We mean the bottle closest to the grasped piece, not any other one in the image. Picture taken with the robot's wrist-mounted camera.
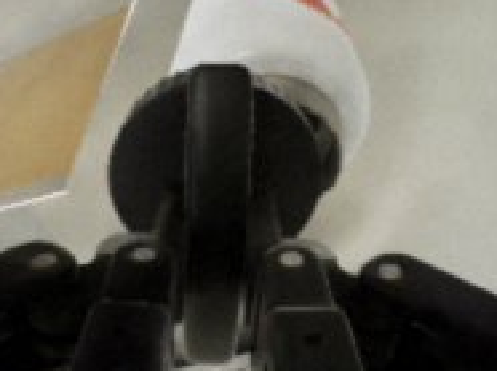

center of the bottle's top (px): (268, 164)
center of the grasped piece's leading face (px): (214, 159)
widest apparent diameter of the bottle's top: 153 px
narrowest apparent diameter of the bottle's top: 119 px
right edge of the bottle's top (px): (344, 164)
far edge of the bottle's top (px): (264, 219)
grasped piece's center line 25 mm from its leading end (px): (215, 189)
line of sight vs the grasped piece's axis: 22 degrees
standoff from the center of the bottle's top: 10.1 mm
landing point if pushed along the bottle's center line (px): (216, 143)
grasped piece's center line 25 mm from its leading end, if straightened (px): (209, 206)
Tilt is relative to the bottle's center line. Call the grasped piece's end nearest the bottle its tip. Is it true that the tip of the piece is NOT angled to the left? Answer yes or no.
no
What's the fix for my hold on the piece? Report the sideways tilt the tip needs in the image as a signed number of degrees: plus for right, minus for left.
4°
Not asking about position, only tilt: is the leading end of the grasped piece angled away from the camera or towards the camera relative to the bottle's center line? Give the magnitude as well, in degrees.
15 degrees away
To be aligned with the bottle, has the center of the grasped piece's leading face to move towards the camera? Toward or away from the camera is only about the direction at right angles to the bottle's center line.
no
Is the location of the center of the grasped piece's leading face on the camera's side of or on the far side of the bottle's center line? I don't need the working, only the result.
camera's side
